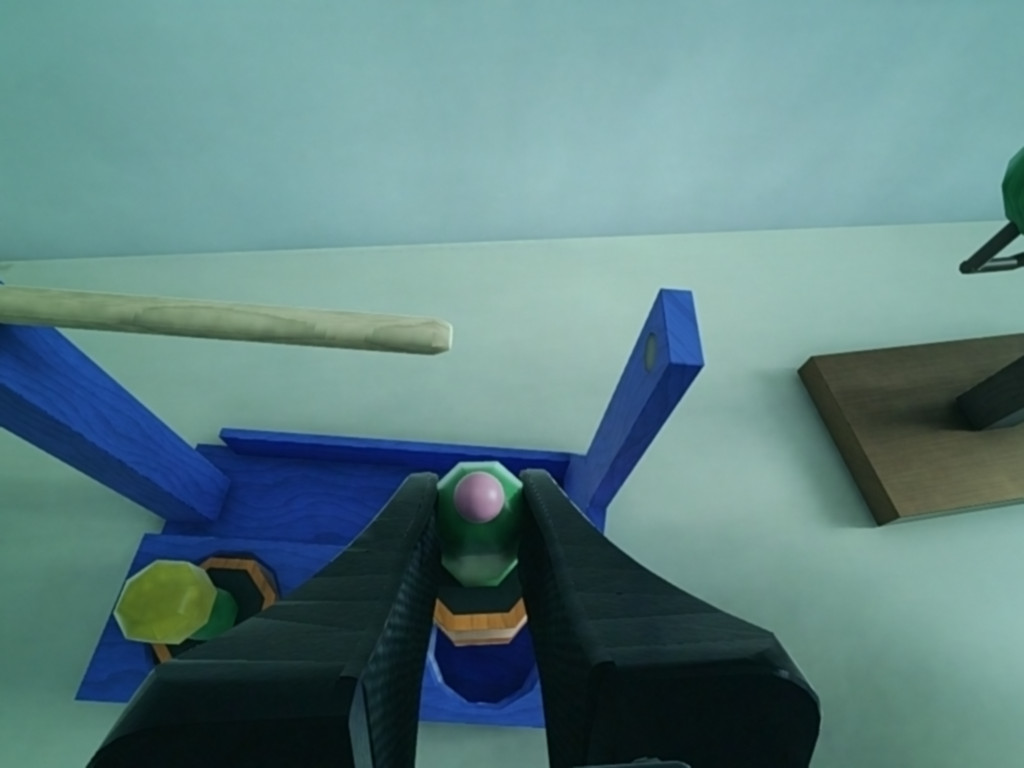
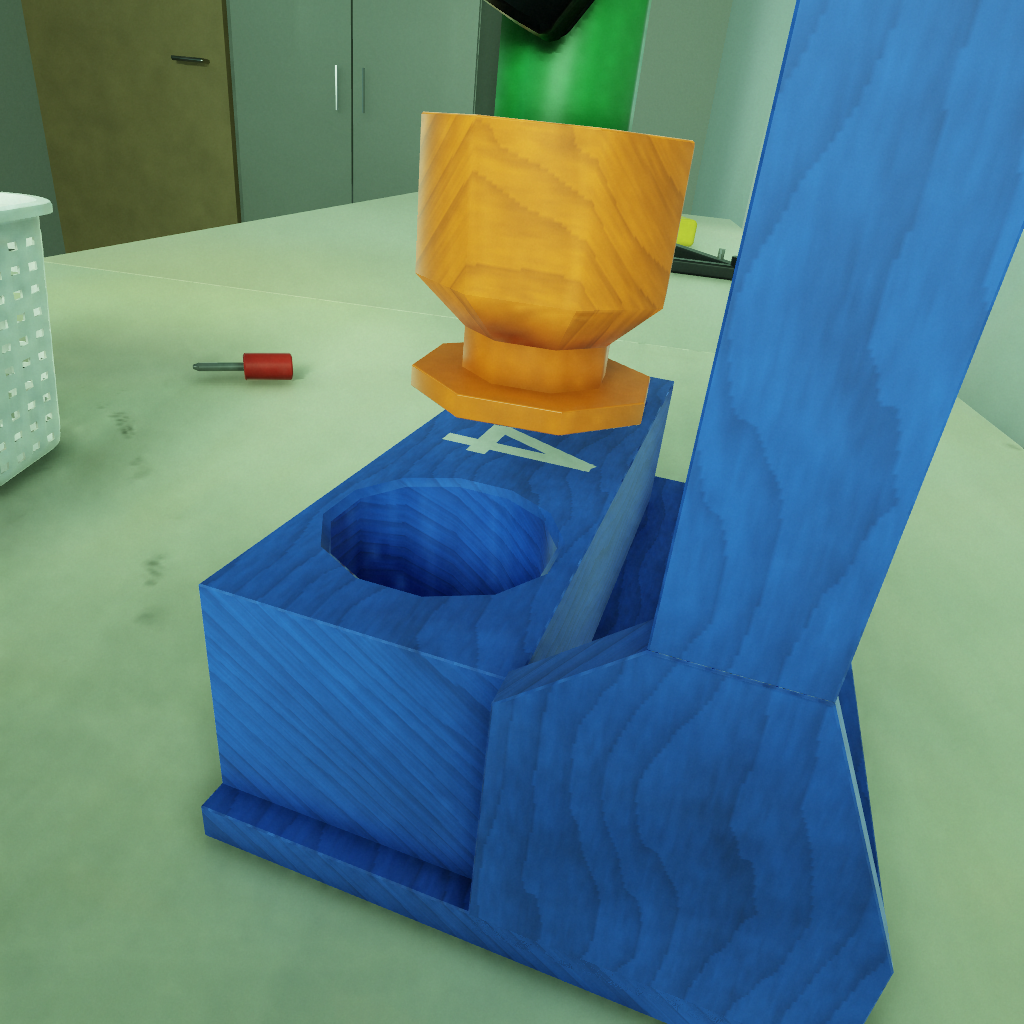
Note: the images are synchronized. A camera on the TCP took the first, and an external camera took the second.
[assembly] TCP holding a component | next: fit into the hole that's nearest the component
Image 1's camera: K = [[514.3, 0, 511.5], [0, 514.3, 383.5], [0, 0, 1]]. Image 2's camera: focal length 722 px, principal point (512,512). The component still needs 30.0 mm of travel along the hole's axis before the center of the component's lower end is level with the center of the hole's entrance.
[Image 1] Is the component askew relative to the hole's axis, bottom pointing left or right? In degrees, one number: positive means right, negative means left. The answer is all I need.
1
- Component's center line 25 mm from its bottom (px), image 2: (549,245)
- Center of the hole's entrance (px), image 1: (487,633)
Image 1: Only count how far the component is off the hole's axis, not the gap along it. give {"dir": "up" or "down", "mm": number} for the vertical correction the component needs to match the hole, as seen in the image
{"dir": "down", "mm": 14.1}
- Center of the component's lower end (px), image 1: (481,577)
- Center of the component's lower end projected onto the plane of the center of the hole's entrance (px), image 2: (515,537)
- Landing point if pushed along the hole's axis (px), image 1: (480,593)
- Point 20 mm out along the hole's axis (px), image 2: (449,434)
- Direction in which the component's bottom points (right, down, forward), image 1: [-0.05, 0.52, 0.85]
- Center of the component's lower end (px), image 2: (532,391)
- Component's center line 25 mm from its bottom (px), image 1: (480,560)
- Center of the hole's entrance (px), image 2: (443,528)
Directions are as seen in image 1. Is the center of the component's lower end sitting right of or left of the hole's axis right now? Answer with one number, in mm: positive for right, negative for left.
-3.0
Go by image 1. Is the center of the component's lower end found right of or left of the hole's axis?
Left
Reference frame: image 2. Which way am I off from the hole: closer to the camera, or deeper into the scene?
Closer to the camera.
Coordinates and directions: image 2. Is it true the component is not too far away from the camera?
Yes
